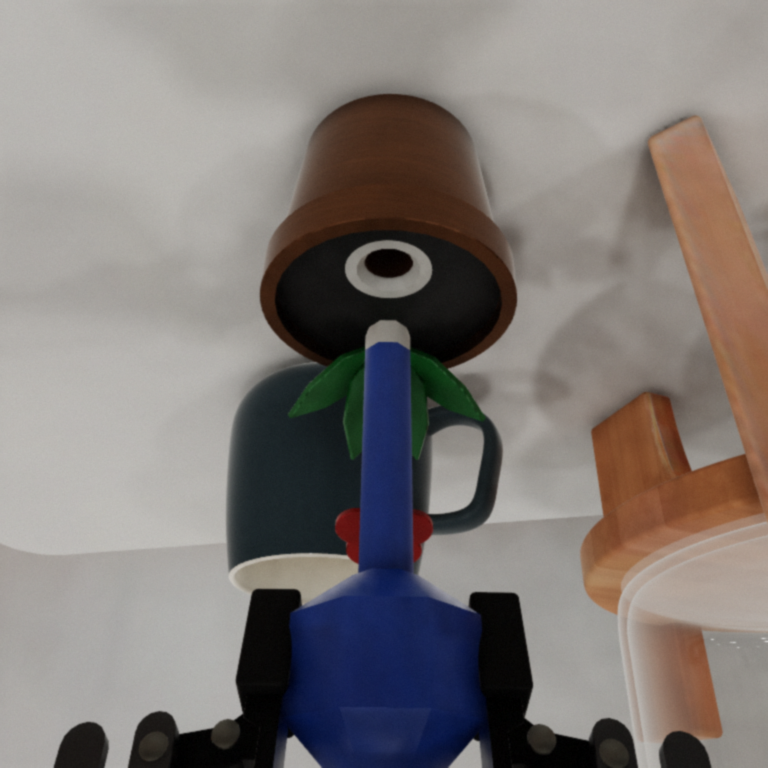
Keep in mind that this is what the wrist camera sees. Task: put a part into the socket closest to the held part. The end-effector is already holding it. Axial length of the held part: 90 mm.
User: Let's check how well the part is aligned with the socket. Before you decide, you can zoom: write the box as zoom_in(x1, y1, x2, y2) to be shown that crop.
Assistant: zoom_in(280, 150, 650, 520)
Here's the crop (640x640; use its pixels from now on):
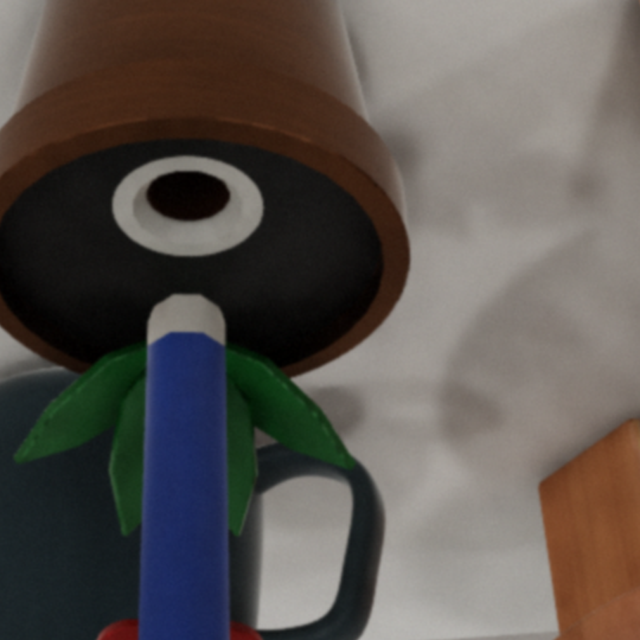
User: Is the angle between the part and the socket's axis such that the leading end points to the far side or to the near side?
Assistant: Far side
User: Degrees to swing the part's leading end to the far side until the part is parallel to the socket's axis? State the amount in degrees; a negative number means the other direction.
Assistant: -2.9
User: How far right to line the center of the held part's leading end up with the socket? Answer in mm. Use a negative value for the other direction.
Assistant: -0.1
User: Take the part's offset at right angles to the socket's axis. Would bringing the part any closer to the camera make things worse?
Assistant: Yes
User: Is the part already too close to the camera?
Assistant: Yes
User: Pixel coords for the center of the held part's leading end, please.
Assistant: (186, 313)
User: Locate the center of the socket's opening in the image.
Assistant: (187, 208)
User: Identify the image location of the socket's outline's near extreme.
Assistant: (188, 173)
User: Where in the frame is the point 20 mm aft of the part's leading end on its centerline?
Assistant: (185, 440)
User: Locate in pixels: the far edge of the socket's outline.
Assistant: (187, 242)
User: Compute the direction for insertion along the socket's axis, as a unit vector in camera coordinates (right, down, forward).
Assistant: [0.02, -0.85, 0.52]
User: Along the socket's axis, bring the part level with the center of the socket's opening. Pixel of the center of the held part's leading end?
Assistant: (189, 185)
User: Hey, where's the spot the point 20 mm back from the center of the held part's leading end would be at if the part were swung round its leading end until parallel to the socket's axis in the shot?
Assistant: (183, 444)
